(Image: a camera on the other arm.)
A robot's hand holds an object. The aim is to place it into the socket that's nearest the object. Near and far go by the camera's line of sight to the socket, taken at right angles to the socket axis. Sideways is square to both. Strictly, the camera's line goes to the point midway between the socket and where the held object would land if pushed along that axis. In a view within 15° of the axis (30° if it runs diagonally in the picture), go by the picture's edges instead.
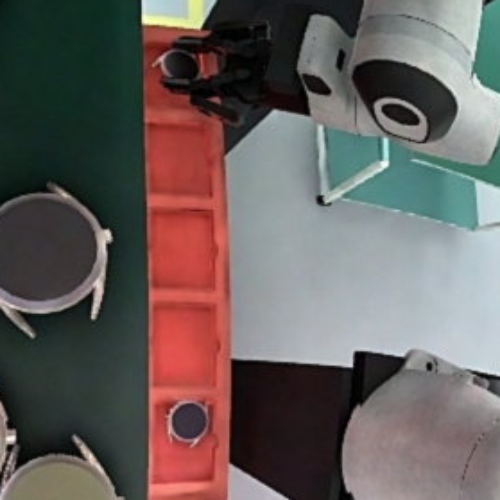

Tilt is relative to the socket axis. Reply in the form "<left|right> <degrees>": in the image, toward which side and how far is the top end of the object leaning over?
right 10.9
